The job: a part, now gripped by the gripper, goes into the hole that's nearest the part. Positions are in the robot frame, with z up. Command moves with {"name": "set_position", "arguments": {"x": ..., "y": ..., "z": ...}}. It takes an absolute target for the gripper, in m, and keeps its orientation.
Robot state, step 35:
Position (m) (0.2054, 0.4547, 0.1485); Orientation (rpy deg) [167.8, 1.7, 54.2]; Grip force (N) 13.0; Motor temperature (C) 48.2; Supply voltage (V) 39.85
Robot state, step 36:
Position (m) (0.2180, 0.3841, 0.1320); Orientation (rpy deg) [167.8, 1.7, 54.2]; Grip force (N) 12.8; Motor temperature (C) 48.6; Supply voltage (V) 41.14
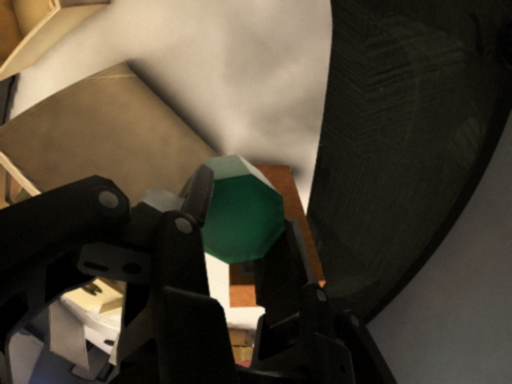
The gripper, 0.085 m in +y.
{"name": "set_position", "arguments": {"x": 0.2180, "y": 0.4691, "z": 0.1320}}
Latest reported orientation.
[167.8, 1.7, 54.2]
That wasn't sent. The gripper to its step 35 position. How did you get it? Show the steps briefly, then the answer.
Now at (0.2180, 0.3841, 0.1320)
Move by (-0.0126, 0.0706, 0.0165)
x: 0.2180 - 0.0126 = 0.2054
y: 0.3841 + 0.0706 = 0.4547
z: 0.1320 + 0.0165 = 0.1485
=> {"name": "set_position", "arguments": {"x": 0.2054, "y": 0.4547, "z": 0.1485}}
